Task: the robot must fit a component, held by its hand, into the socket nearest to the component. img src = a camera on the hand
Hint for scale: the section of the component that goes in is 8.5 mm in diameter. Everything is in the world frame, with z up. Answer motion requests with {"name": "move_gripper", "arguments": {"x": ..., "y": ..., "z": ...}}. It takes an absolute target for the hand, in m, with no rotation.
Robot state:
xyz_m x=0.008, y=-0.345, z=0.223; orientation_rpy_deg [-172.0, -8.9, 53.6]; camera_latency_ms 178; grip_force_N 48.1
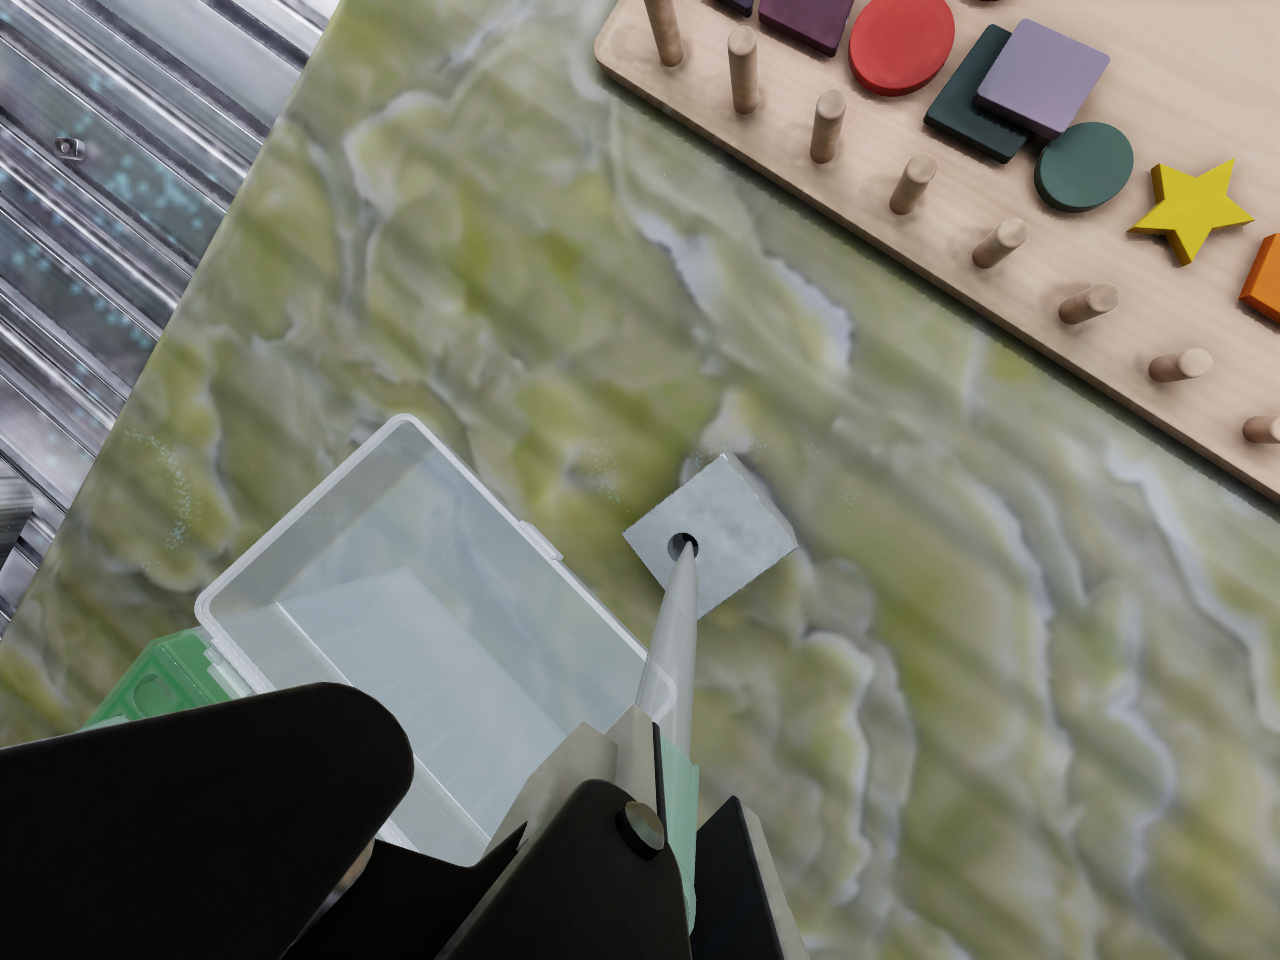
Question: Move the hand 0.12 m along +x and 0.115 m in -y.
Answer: {"name": "move_gripper", "arguments": {"x": 0.128, "y": -0.460, "z": 0.223}}
